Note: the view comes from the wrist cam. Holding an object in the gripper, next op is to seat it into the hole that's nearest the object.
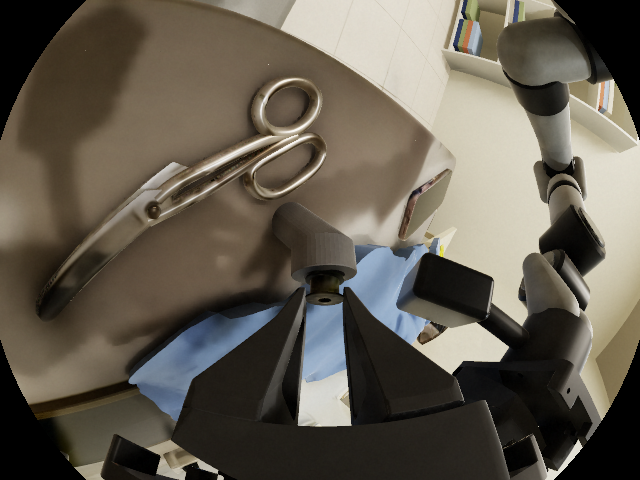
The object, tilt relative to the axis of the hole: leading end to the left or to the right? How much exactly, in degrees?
right, 3°

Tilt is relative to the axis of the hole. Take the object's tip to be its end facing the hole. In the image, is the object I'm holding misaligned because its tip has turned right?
Yes

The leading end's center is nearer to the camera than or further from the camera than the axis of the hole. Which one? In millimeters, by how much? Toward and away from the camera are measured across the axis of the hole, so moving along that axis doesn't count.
nearer, 2.6 mm

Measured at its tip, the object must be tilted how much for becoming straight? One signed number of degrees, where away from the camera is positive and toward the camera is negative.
-7°

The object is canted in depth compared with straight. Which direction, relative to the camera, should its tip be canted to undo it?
Toward the camera

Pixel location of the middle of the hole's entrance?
[324, 276]

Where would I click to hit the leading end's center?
[324, 279]

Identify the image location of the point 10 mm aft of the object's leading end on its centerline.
[324, 297]

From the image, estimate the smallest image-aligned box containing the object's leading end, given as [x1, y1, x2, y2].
[305, 270, 344, 286]

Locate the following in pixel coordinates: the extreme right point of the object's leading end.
[344, 279]

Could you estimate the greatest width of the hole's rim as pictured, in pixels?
41 px

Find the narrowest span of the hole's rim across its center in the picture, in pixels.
12 px

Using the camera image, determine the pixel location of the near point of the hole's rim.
[323, 269]

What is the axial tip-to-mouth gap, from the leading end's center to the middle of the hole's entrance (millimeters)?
2.5 mm

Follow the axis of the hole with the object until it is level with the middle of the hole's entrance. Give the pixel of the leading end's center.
[324, 274]
